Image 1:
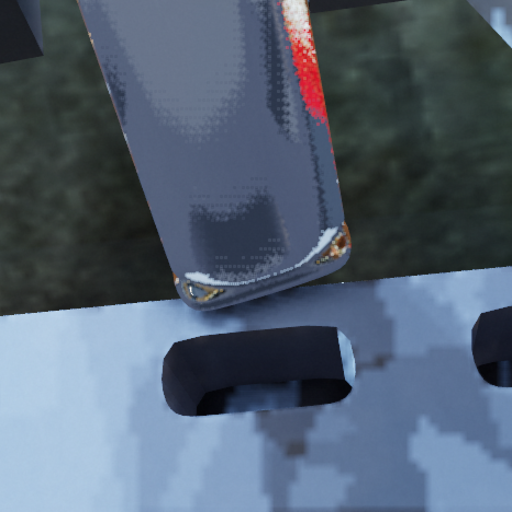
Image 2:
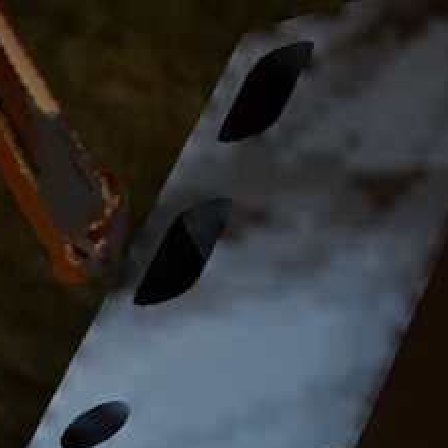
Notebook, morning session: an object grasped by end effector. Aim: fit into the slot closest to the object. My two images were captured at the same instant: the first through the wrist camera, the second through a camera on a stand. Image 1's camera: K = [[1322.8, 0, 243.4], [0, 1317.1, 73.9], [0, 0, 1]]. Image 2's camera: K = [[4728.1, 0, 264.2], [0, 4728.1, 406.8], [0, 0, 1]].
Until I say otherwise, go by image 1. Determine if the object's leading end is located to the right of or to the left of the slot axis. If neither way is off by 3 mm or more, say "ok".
Right

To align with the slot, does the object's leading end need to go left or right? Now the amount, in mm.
4.9 mm left

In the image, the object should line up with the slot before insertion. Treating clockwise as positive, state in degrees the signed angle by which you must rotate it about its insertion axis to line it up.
+12°

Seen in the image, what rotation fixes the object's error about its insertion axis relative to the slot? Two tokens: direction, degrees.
clockwise 12

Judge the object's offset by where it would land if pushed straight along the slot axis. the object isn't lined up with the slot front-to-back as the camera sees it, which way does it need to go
forward, toward the camera

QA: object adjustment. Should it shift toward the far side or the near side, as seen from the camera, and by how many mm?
Near side, 10.8 mm
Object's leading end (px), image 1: [264, 266]
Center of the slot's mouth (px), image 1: [257, 369]
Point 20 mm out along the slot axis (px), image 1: [239, 326]
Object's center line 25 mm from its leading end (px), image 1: [245, 192]
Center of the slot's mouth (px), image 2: [184, 251]
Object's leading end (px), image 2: [103, 251]
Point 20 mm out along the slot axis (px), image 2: [109, 120]
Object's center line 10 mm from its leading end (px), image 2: [65, 186]
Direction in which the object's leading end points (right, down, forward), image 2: [0.44, 0.78, 0.44]
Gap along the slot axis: 1.8 mm
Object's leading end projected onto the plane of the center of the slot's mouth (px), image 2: [109, 263]
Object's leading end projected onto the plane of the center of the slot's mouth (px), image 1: [266, 270]

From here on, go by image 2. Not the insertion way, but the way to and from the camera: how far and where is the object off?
8.0 mm too far from the camera

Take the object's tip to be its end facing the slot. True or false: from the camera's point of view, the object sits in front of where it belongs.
False
